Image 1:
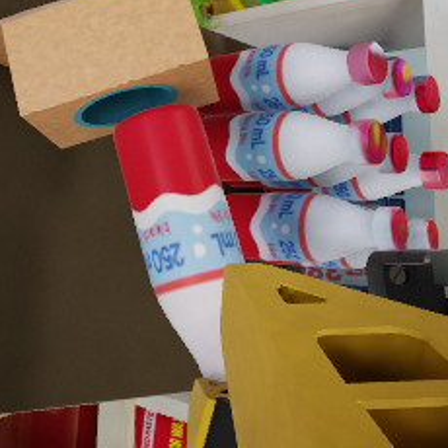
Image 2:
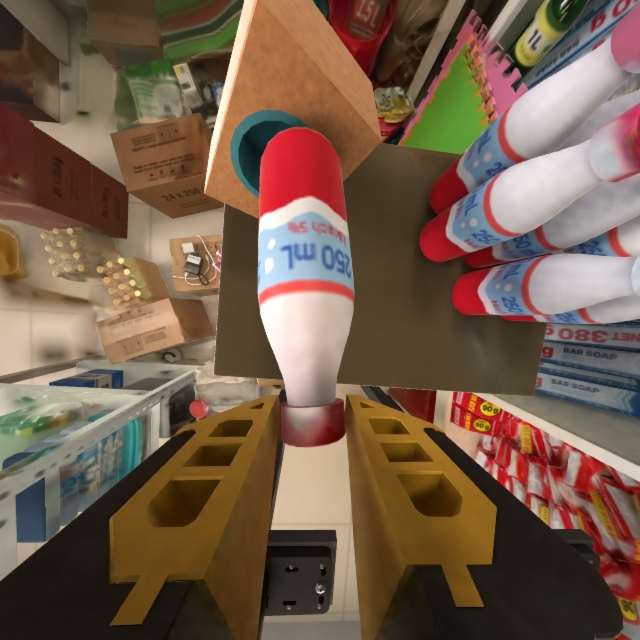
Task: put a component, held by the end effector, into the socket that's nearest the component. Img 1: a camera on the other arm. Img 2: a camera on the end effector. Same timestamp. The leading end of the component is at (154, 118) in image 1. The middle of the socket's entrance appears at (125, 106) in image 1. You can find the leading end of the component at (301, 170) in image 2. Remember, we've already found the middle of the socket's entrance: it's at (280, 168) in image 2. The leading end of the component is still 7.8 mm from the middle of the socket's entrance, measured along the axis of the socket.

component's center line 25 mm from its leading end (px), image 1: (167, 164)
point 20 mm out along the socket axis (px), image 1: (135, 143)
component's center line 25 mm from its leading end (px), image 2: (302, 205)
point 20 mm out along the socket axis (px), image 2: (279, 194)
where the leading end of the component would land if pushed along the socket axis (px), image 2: (301, 160)
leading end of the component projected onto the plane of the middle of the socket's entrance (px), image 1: (150, 104)
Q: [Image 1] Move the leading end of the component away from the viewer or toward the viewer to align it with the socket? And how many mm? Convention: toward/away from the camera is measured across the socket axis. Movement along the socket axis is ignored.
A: 6 mm toward
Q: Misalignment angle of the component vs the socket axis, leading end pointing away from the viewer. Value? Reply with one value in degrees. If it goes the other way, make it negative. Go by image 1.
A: -1
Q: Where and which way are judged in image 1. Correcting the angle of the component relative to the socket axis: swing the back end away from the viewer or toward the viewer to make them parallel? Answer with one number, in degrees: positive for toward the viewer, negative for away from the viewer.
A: 1
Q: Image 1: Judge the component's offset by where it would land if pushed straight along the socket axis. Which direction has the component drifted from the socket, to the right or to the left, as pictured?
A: It has drifted to the right.
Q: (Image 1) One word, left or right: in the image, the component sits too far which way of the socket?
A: right
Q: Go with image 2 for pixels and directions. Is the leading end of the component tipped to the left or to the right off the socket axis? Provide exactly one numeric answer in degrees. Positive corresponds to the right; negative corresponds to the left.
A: -1
